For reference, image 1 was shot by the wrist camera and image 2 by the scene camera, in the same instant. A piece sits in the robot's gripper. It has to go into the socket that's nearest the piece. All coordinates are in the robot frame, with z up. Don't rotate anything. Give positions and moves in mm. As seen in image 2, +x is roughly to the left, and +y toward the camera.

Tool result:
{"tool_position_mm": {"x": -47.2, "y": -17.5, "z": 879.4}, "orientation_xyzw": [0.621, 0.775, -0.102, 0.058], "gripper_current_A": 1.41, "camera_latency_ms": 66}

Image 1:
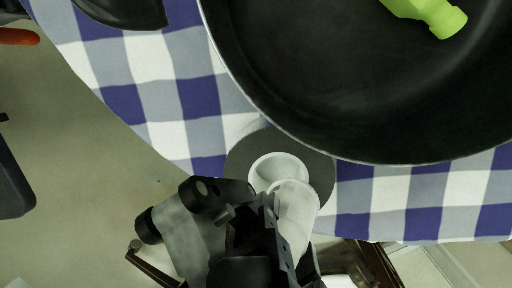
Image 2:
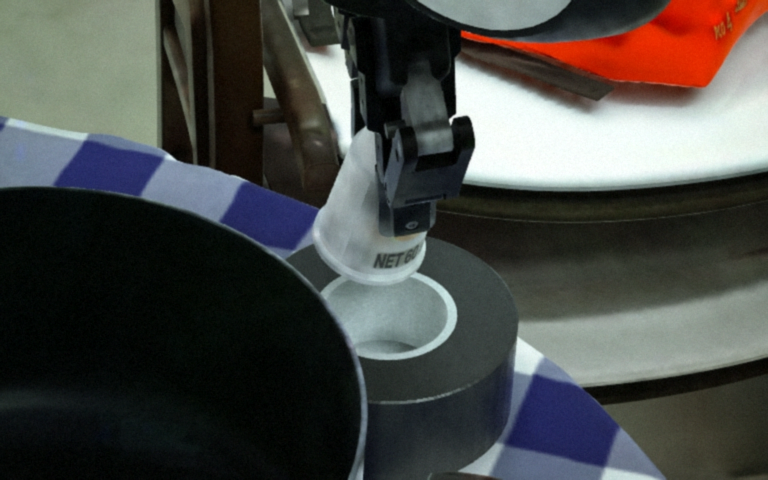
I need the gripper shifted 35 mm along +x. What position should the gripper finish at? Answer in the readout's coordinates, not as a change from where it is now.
{"x": -12.2, "y": -17.5, "z": 879.4}
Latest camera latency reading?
66 ms
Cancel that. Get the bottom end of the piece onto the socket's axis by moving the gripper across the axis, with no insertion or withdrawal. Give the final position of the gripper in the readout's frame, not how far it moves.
{"x": -55.0, "y": -8.3, "z": 879.4}
